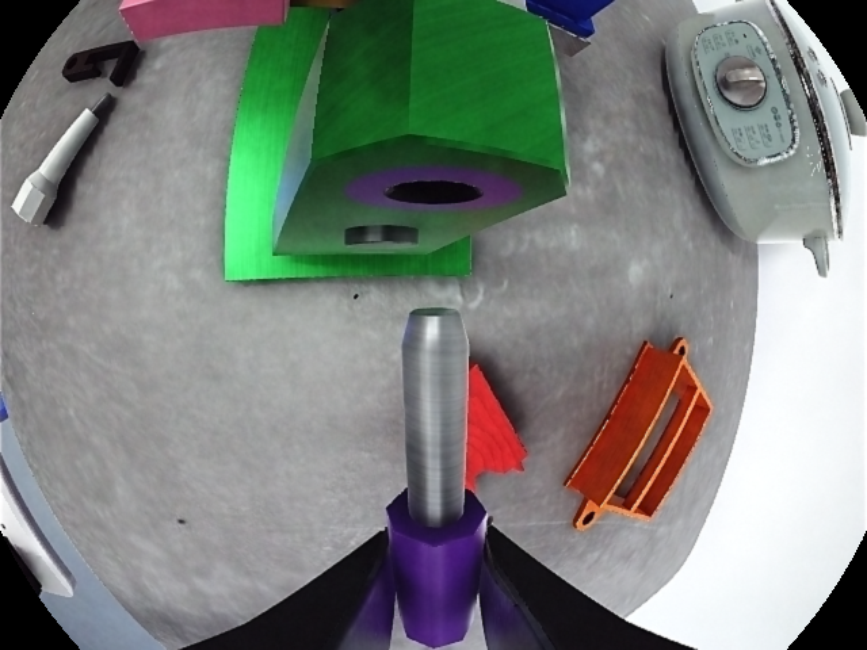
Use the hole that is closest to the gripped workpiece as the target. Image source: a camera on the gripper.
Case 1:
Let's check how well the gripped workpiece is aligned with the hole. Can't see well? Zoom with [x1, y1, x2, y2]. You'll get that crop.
[130, 100, 590, 560]
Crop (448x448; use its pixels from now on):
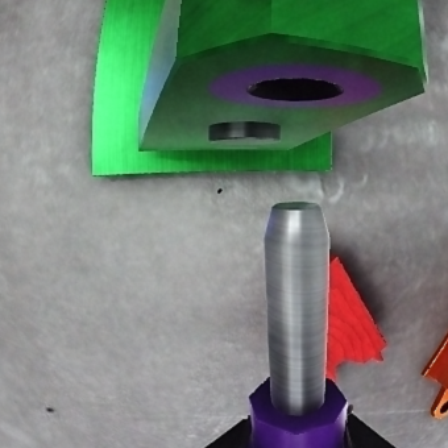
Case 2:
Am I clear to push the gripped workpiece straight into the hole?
Not yet. Shift the gripped workpiece 5 mm towards the camera. Then push it straight in.
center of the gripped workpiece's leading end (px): (296, 204)
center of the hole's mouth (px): (295, 90)
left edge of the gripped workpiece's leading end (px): (268, 204)
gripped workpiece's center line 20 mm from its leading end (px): (297, 350)
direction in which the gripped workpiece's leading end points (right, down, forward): [-0.01, -0.99, -0.16]
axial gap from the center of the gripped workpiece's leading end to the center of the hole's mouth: 13 mm
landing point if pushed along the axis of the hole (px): (295, 98)
